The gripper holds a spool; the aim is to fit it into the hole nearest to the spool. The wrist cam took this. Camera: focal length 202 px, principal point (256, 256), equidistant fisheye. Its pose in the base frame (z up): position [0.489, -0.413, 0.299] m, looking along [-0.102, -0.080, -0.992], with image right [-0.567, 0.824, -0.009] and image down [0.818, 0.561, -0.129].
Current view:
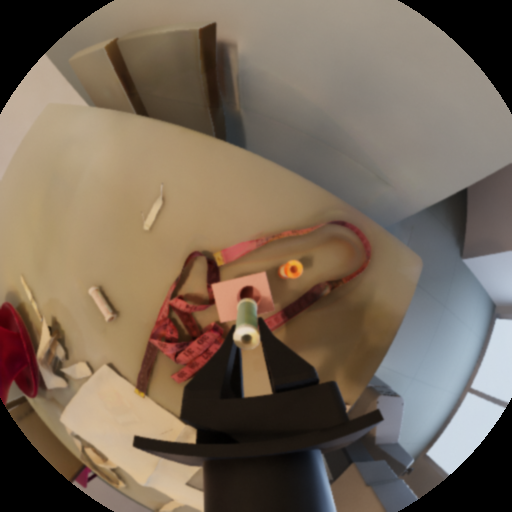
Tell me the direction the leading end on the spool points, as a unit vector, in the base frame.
[-0.19, -0.19, -0.96]
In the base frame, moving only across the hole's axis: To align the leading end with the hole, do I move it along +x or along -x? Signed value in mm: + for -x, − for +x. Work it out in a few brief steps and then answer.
Move right ≈ 0.9 mm, along [-0.57, 0.82, 0.00]
Move down in the image ≈ -7.5 mm, along [0.82, 0.57, 0.00]
x: 0.9 × -0.57 + -7.5 × 0.82 = -6.7 mm
Answer: +6.7
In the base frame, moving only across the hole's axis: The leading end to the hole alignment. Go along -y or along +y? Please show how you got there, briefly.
Move right ≈ 0.9 mm, along [-0.57, 0.82, 0.00]
Move down in the image ≈ -7.5 mm, along [0.82, 0.57, 0.00]
y: 0.9 × 0.82 + -7.5 × 0.57 = -3.5 mm
Answer: -y
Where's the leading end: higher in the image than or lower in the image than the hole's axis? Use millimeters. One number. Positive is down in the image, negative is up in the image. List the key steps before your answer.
Leading end at (247, 306), hole at (248, 297)
Gap along the axis ≈ 12.8 mm
Pushed straight in, it lands at (247, 305)
Its miss has a component of 7.6 px down in the image
Scale that way ≈ 1.02 px/mm
Offset = 7.6 / 1.02 = 7.5 mm
Answer: +7.5
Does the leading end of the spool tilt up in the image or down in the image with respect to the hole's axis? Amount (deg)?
15° up
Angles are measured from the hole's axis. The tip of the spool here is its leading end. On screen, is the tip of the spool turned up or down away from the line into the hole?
up
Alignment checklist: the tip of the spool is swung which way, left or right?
left
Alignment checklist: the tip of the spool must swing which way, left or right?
right
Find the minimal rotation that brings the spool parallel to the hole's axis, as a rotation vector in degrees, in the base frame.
[11, -11, 0]
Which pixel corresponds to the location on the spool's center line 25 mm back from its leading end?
(247, 318)
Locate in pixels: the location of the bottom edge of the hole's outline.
(248, 309)
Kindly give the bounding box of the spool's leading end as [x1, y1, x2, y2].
[237, 297, 257, 315]
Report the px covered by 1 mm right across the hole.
1.0
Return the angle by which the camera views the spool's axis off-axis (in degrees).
22
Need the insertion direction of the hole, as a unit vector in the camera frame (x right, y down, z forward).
[0.01, 0.13, 0.99]
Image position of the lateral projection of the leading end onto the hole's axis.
(248, 298)
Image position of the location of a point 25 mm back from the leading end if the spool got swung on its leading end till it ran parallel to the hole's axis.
(245, 310)
